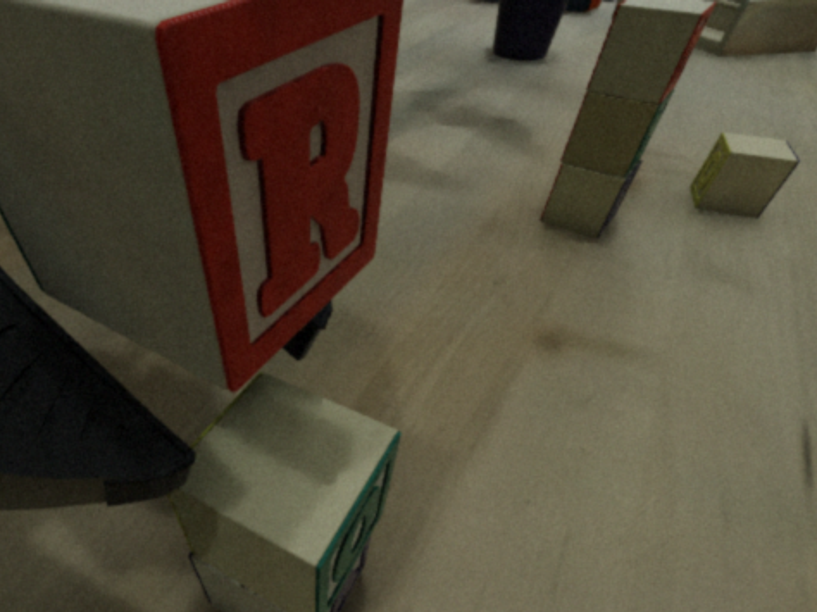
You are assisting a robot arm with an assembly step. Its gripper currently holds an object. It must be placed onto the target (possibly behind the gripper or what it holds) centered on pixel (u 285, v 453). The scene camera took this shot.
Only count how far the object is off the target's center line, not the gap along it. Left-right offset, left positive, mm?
6.9 mm

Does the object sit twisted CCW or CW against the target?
It sits twisted 3° CW.

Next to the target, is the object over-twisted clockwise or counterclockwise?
clockwise

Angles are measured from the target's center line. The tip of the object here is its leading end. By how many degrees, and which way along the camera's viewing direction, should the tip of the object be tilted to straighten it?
2° toward the camera

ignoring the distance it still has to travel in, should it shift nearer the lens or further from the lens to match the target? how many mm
nearer the lens, 6.5 mm
